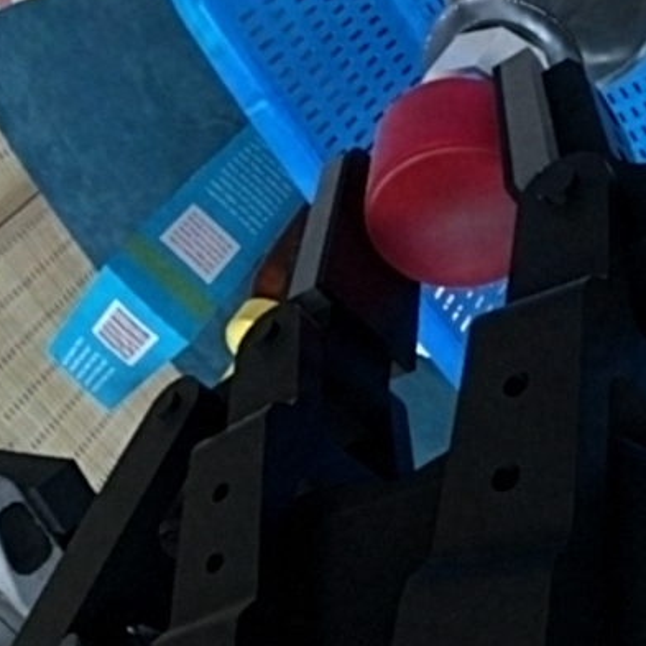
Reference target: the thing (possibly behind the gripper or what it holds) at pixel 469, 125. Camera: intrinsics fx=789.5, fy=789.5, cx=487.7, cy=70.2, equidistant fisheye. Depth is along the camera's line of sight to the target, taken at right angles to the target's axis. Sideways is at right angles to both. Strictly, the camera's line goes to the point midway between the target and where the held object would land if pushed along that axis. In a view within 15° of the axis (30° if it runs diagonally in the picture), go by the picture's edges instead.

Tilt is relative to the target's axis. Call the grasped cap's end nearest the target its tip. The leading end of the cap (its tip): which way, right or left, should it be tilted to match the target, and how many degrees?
Right, 17°
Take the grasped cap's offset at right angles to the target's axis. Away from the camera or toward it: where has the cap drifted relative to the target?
Away from it
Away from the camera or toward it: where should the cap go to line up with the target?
Toward it
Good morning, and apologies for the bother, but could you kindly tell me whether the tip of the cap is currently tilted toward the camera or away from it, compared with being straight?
Away
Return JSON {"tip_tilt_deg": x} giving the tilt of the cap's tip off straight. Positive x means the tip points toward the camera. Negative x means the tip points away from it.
{"tip_tilt_deg": -9}
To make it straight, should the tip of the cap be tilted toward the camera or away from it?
The tip should be tilted 9° toward the camera.
